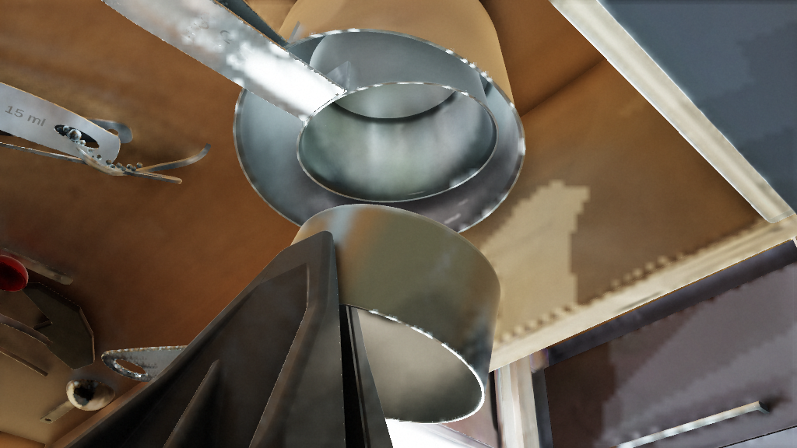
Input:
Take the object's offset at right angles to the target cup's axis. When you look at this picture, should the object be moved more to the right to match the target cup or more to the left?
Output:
left
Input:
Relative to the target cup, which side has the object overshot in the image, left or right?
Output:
Right
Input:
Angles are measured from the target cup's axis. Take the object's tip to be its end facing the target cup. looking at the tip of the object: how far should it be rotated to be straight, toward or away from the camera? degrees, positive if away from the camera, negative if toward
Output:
+2°
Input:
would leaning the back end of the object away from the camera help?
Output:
no
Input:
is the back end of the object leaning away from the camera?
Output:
yes
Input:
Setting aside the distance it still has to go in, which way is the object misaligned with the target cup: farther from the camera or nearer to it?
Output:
Farther
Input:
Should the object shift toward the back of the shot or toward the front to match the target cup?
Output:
Toward the front
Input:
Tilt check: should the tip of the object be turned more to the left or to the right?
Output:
left
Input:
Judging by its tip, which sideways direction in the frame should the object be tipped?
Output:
Left
